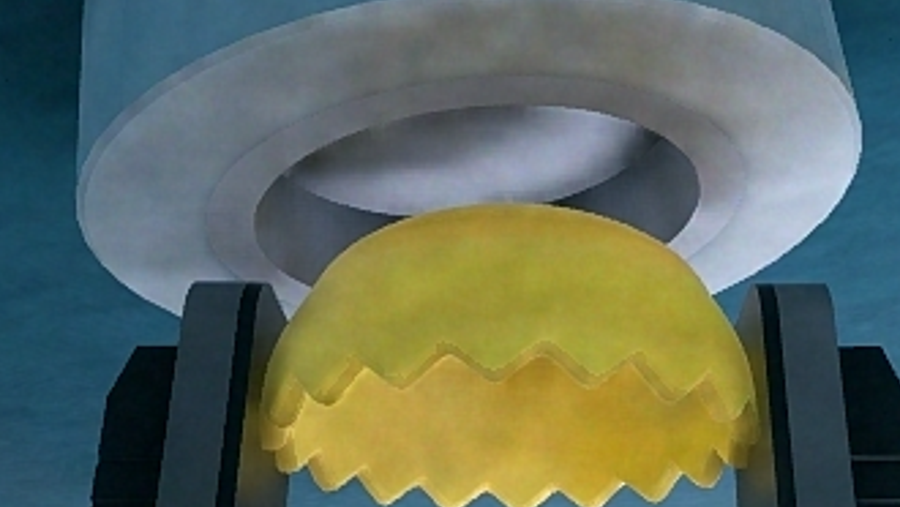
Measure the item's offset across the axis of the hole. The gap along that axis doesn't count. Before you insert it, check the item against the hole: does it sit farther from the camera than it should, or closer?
Closer

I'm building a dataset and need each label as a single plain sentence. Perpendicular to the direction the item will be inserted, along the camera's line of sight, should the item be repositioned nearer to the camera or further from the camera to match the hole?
It should be repositioned further from the camera.

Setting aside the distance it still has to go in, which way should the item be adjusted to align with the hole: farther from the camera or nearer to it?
Farther

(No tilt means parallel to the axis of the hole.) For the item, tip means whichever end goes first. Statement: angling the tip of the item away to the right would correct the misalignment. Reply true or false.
false

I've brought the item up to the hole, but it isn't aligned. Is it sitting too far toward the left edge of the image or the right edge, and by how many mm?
The right edge, 3 mm
